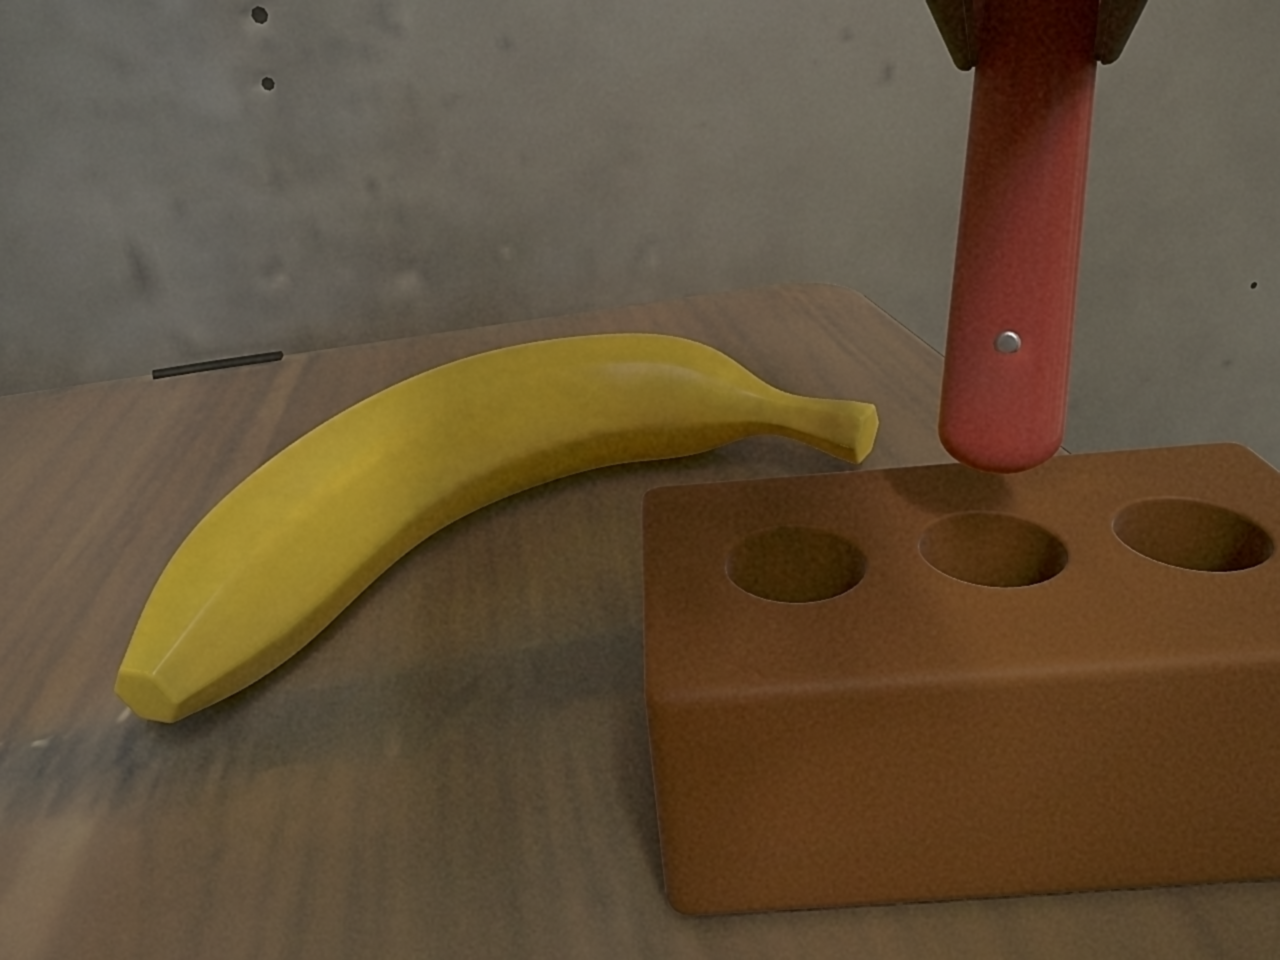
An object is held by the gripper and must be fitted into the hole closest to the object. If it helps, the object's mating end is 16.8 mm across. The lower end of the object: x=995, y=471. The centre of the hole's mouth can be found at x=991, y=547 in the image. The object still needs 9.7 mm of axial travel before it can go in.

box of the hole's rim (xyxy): [918, 511, 1067, 586]
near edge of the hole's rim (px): x=988, y=586
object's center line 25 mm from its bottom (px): x=1013, y=292
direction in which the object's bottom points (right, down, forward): [-0.03, 0.98, 0.17]
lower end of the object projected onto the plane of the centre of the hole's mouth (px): x=990, y=530
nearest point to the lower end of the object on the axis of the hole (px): x=996, y=487
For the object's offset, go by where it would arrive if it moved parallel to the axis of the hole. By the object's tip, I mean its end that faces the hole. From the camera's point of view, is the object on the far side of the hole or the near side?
The far side
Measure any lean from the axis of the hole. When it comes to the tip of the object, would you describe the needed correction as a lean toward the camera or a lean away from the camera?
Away
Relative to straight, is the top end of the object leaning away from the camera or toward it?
It leans 19 degrees away from the camera.
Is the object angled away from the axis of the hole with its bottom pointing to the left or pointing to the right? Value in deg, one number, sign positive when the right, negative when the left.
-1
